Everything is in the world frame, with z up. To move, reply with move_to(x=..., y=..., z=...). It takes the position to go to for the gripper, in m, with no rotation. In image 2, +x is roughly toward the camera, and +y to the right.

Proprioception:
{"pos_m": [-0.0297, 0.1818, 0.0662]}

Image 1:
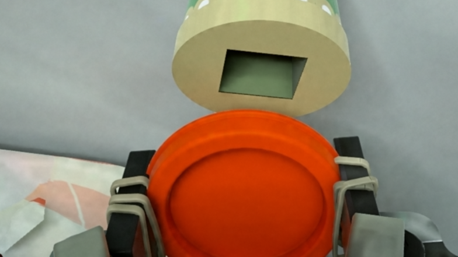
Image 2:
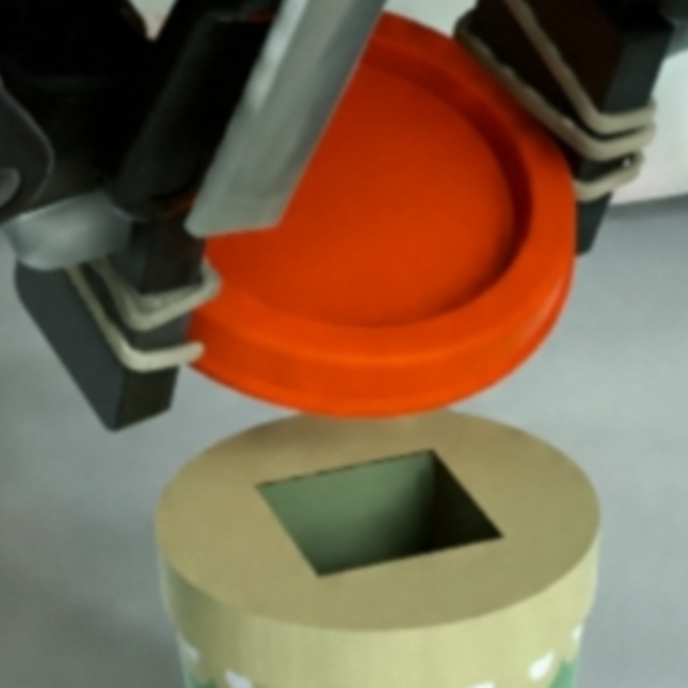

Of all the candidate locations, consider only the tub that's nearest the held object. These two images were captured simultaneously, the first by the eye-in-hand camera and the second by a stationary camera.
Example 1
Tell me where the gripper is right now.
[-0.0297, 0.1818, 0.0662]
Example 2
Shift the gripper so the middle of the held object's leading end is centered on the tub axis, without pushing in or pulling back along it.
move_to(x=-0.0160, y=0.1872, z=0.0662)
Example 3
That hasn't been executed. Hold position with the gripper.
move_to(x=-0.0297, y=0.1818, z=0.0662)
